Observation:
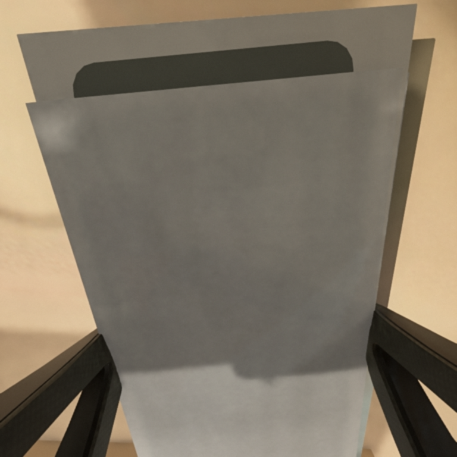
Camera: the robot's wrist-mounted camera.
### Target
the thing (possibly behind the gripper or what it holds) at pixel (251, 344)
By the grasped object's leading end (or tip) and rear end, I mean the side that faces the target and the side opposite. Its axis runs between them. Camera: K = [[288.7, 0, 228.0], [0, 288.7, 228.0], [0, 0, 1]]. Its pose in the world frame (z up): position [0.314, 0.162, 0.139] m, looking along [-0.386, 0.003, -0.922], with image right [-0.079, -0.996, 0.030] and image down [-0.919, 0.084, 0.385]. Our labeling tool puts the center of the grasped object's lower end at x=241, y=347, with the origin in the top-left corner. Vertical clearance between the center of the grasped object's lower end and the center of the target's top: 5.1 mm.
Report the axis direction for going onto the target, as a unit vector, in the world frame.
[0.00, 0.00, -1.00]
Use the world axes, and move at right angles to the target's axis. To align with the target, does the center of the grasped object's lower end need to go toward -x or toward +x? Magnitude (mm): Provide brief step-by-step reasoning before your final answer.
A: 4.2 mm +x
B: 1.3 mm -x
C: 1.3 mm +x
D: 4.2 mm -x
Move to the right ≈ 3.4 mm, along [0.03, -1.00, 0.00]
Move further from the camera ≈ 4.3 mm, along [-1.00, -0.03, 0.00]
x: 3.4 × 0.03 + 4.3 × -1.0 = -4.2 mm
=> D
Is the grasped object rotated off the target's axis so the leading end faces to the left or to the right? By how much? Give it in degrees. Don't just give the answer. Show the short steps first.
Leading end at x=241, y=347
10 mm back along its center line: x=243, y=373
If it were straight, that would be at x=243, y=374
The difference has a component of 0.2 px to the right
At about 3.45 px/mm, that's 0.2 / 3.45 = 0.1 mm
Its rear end leans asin(0.1 / 10) = 1° that way, so its leading end points to the left
=> left, 1°
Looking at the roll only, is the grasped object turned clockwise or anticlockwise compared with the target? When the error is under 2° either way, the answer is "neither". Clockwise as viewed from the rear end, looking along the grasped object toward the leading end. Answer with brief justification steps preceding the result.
Across its leading end, its midline runs from x=112, y=358 to x=369, y=337
Matched to the target, that would run from x=112, y=358 to x=369, y=336
So it's rolled about 0°
=> neither
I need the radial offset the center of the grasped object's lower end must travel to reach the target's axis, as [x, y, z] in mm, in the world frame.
[-4.2, -3.6, 0.0]
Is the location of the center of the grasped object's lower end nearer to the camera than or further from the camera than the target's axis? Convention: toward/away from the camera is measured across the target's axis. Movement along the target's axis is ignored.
nearer
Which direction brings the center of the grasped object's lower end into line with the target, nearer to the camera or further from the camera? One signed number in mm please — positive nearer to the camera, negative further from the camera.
-4.3
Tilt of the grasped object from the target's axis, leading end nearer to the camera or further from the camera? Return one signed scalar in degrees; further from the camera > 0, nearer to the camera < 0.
1
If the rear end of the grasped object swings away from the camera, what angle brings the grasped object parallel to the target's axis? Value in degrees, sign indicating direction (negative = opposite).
1
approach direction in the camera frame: [-0.03, -0.39, 0.92]
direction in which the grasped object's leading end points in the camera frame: [-0.03, -0.37, 0.93]
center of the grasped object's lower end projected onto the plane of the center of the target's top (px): x=240, y=336
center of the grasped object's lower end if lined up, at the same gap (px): x=252, y=356
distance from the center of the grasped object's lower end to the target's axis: 5.5 mm
